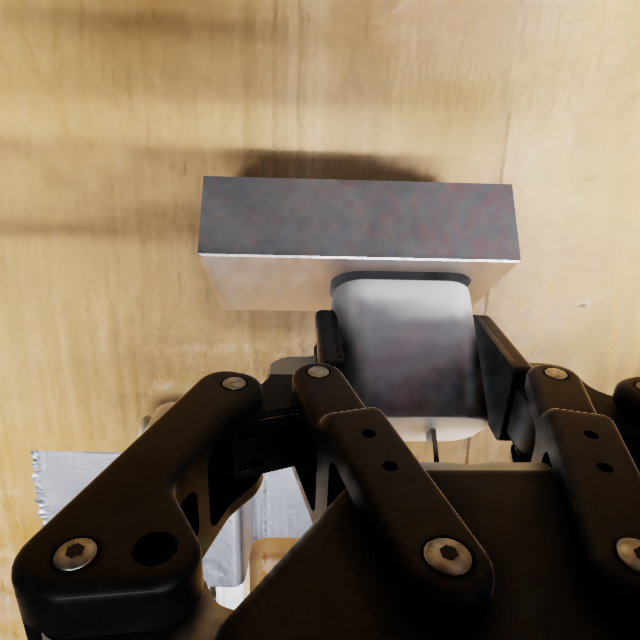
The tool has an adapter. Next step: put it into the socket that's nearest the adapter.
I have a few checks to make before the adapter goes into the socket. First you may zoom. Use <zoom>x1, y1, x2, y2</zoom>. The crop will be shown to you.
<zoom>290, 210, 550, 470</zoom>
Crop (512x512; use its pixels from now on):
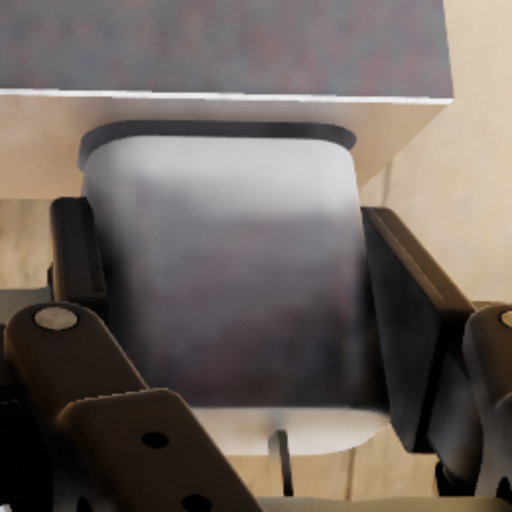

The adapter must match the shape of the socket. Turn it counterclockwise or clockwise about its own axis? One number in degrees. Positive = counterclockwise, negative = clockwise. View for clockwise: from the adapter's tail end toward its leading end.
1

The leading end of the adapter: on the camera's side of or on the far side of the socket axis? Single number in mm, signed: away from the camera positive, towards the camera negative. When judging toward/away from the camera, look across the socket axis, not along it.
-0.4

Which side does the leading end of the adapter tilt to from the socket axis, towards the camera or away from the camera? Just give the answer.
Away

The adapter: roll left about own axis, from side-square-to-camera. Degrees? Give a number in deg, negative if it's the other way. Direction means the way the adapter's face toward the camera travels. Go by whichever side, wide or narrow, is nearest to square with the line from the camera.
-13

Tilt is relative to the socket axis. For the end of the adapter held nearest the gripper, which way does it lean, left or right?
right

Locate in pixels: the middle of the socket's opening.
(211,154)

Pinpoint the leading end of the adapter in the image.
(212,178)

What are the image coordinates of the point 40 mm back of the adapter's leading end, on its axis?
(232,422)

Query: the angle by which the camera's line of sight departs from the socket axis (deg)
70 deg

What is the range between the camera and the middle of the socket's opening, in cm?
16.9 cm

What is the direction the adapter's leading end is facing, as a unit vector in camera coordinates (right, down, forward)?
[-0.01, -0.90, 0.44]

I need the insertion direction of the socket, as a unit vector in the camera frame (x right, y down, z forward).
[0.00, -0.96, 0.29]

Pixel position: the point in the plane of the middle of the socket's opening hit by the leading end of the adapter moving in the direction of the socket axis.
(211,154)

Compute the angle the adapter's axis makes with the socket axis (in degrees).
9 deg
